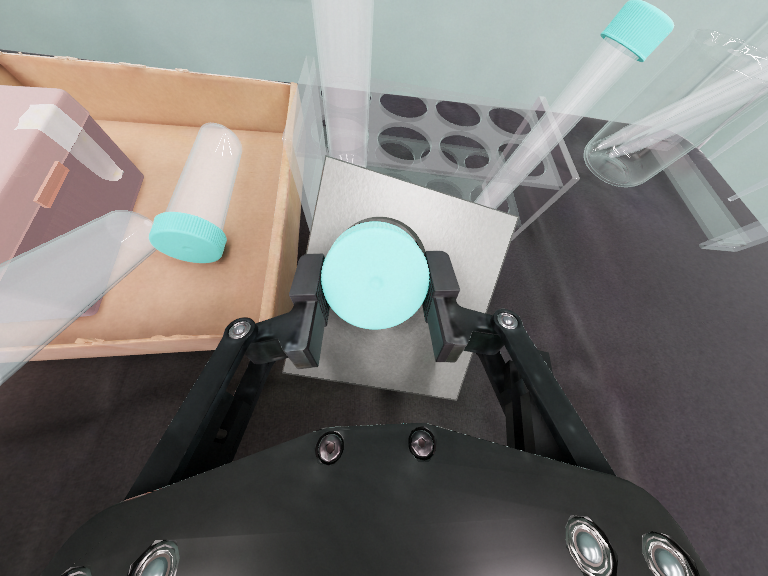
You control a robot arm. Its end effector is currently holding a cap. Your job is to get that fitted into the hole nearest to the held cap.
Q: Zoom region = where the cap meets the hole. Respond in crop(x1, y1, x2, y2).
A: crop(250, 150, 470, 370)
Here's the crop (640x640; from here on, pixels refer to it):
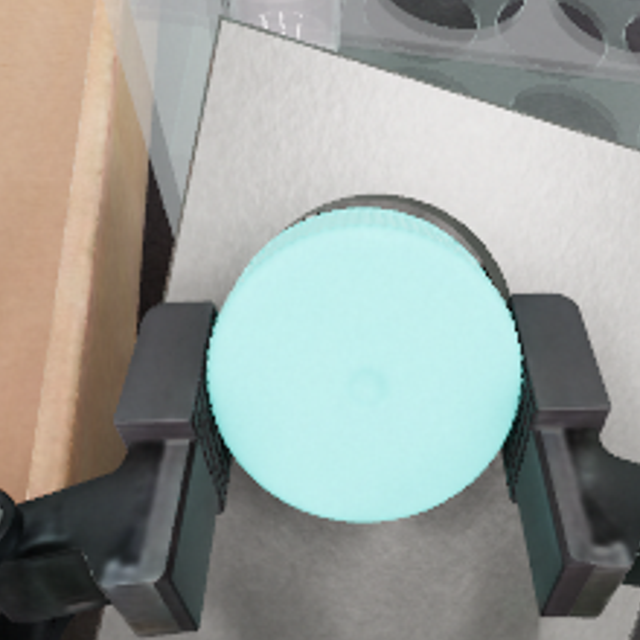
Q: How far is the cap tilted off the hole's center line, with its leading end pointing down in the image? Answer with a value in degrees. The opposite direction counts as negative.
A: -10
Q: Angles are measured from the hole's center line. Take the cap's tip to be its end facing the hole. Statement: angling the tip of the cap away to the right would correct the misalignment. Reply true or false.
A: false
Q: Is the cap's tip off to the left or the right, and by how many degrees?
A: The right, 4°
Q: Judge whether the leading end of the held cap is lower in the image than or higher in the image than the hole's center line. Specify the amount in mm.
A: 1 mm lower
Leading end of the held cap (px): [365, 354]
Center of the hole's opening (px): [379, 339]
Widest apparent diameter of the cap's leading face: 282 px
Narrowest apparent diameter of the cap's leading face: 270 px
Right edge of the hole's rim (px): [515, 338]
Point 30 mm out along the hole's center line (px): [411, 369]
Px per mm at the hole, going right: 7.0
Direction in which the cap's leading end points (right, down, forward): [-0.05, -0.35, 0.93]
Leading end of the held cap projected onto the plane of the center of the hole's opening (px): [357, 343]
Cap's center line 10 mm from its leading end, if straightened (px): [372, 365]
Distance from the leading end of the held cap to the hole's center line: 3 mm
